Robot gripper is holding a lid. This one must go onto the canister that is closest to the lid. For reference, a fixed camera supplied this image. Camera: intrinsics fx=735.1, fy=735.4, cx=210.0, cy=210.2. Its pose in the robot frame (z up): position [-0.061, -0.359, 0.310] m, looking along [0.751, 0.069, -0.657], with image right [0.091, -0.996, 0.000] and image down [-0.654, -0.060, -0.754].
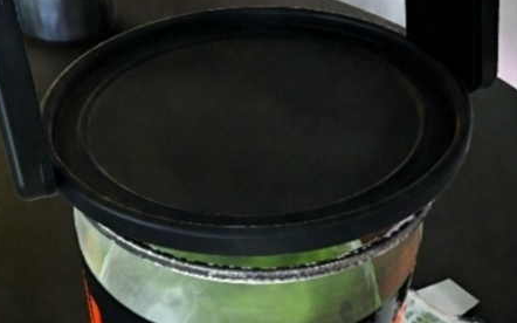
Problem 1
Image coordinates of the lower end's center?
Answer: (250, 118)
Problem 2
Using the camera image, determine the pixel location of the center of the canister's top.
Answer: (250, 137)
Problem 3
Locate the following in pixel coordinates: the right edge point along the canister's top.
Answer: (442, 145)
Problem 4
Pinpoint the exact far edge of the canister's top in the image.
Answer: (254, 45)
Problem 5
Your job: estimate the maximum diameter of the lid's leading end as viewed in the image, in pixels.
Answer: 428
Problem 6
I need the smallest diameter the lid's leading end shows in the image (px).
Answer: 234
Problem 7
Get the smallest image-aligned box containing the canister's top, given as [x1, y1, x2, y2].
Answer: [60, 46, 441, 273]
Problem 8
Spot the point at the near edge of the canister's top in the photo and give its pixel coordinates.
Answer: (245, 274)
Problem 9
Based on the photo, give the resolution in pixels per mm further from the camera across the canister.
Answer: 2.9
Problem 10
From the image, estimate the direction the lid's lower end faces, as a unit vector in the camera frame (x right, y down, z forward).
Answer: [0.06, 0.77, 0.63]
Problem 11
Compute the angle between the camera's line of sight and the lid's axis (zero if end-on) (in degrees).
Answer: 58
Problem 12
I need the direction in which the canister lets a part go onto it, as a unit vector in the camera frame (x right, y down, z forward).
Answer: [0.00, 0.75, 0.66]
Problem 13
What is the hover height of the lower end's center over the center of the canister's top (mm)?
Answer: 5
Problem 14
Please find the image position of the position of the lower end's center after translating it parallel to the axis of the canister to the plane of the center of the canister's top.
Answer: (249, 138)
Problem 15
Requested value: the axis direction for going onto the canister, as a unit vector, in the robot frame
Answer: [0.00, 0.00, -1.00]
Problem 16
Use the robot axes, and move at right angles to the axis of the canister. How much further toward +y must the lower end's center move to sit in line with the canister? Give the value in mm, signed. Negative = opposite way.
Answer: 0
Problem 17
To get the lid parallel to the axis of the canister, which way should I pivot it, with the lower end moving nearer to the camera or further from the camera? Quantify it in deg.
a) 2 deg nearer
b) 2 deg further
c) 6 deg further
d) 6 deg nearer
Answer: b
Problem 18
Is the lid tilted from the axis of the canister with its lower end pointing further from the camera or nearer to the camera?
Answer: nearer
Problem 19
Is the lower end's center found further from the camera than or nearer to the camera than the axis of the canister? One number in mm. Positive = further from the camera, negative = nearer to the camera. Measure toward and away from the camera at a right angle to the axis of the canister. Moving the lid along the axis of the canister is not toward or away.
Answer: 0
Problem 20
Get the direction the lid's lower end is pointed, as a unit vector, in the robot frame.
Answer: [-0.03, -0.06, -1.00]
